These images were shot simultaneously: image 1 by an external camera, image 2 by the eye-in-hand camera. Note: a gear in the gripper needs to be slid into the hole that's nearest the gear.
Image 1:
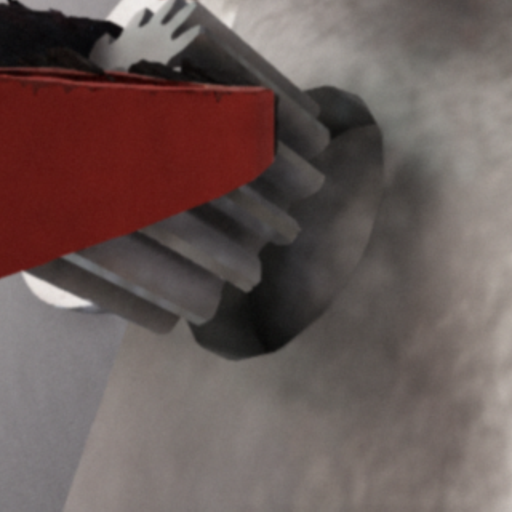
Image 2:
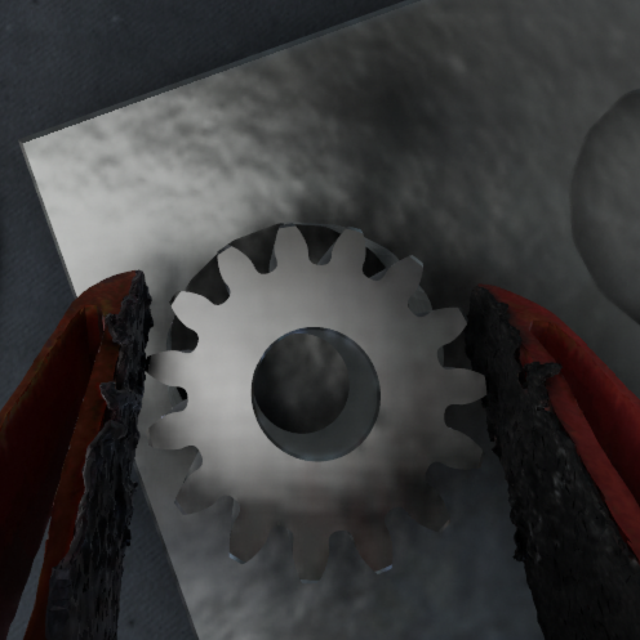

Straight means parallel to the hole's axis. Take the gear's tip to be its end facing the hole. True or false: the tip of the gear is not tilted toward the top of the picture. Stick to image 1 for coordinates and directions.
True

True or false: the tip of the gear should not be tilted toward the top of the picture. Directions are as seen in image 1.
False

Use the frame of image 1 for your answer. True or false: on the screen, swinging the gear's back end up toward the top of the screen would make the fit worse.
True

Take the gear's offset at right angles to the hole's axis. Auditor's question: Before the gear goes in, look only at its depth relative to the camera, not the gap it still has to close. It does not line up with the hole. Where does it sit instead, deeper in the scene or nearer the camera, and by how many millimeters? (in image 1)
Deeper in the scene, 2 mm

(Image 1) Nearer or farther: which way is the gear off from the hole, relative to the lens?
Farther

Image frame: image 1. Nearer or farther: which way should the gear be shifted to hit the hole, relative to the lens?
Nearer

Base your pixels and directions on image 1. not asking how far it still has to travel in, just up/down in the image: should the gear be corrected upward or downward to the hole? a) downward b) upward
b

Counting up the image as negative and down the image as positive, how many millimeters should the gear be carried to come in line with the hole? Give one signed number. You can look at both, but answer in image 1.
-2 mm

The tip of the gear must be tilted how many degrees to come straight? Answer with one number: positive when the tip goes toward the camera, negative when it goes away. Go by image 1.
-3°
